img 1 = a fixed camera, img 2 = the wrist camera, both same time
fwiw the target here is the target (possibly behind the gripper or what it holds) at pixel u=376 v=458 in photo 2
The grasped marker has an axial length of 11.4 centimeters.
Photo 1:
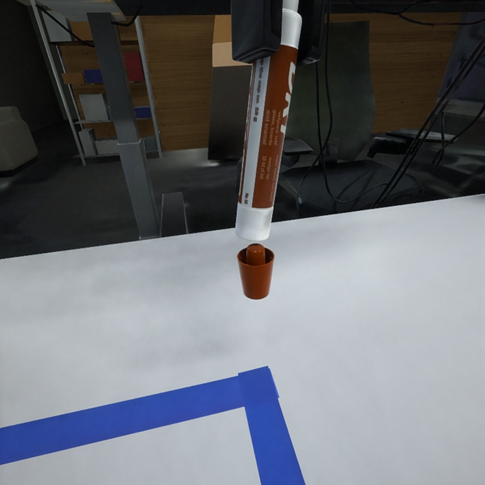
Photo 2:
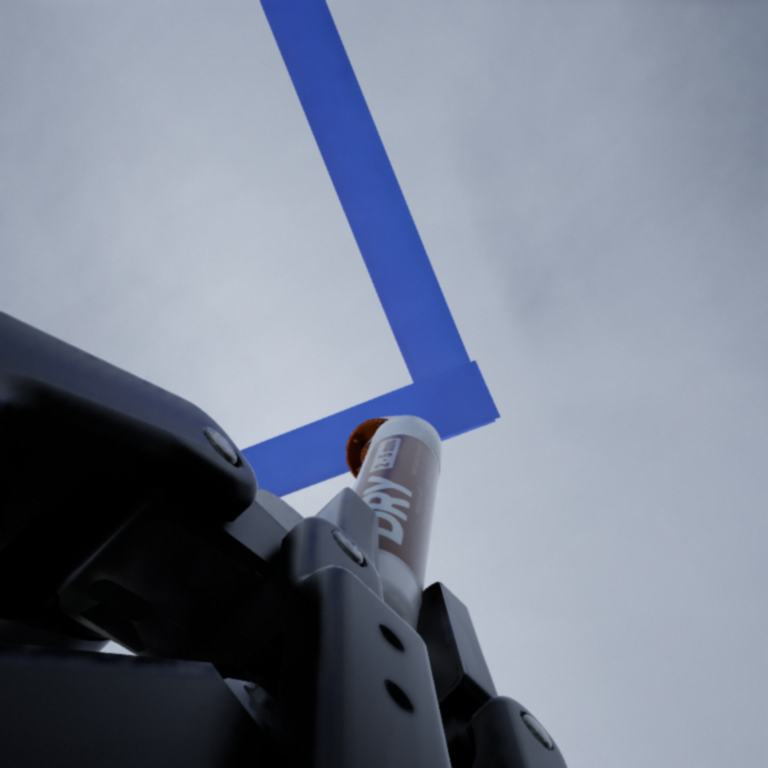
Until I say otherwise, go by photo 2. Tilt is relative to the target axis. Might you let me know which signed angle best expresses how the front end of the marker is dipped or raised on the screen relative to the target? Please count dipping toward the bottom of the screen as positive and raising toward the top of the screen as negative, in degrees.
-7.3°
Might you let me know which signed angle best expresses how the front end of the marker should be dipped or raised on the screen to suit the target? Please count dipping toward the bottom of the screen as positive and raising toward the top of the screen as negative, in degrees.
+7.3°
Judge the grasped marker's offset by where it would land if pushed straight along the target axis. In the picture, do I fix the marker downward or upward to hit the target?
Fix it downward in the picture.
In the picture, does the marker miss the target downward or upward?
It misses upward in the picture.
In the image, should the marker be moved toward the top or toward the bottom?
Bottom
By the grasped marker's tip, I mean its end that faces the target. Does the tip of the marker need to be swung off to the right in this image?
Yes.
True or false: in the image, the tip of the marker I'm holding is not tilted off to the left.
False
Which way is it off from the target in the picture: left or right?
Right
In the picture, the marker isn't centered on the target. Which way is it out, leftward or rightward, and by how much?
Rightward, 8.3 mm
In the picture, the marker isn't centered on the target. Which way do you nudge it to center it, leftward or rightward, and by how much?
Leftward, 8.3 mm
